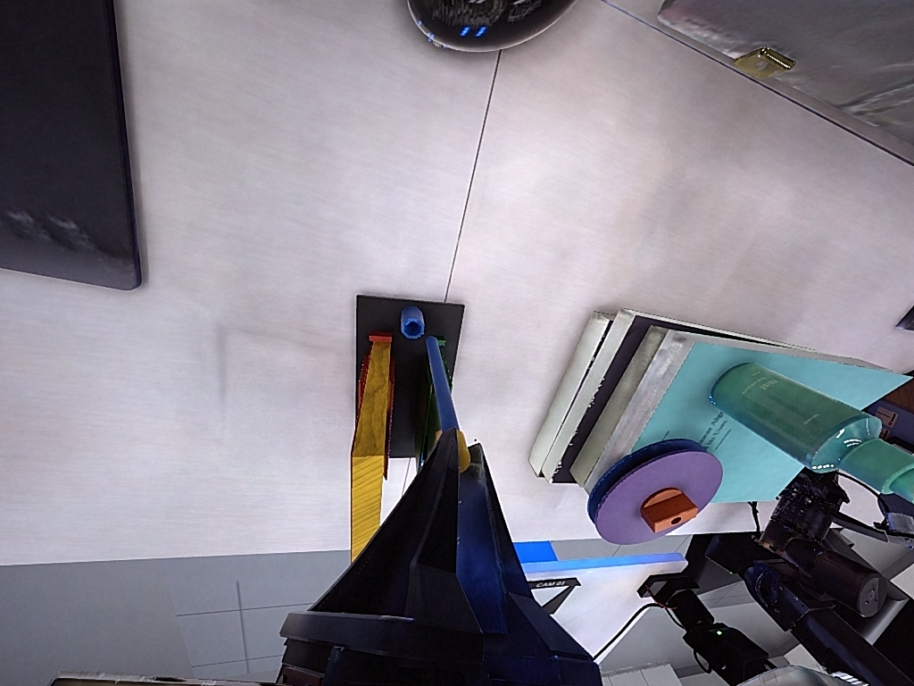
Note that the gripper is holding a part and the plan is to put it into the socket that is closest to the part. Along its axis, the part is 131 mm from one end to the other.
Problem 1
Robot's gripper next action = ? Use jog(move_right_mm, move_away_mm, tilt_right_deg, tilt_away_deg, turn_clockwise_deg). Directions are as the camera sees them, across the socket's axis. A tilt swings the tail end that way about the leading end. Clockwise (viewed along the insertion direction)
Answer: jog(-13.2, -12.2, 0, -1, 0)
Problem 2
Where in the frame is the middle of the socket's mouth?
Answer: x=413, y=328
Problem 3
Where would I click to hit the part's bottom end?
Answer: x=431, y=339
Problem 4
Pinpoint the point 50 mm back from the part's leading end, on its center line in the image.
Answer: x=438, y=371
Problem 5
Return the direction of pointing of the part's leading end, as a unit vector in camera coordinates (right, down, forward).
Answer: [-0.17, -0.45, 0.88]
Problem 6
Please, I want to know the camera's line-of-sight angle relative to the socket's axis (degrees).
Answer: 23 deg
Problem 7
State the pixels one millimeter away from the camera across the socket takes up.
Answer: 1.1
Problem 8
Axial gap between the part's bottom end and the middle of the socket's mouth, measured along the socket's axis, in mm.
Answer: 1.3 mm
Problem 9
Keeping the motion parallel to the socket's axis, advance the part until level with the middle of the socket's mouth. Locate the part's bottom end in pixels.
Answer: x=431, y=339
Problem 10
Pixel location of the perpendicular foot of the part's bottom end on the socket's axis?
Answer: x=413, y=329
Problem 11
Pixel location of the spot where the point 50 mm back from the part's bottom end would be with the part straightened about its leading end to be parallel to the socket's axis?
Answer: x=438, y=370
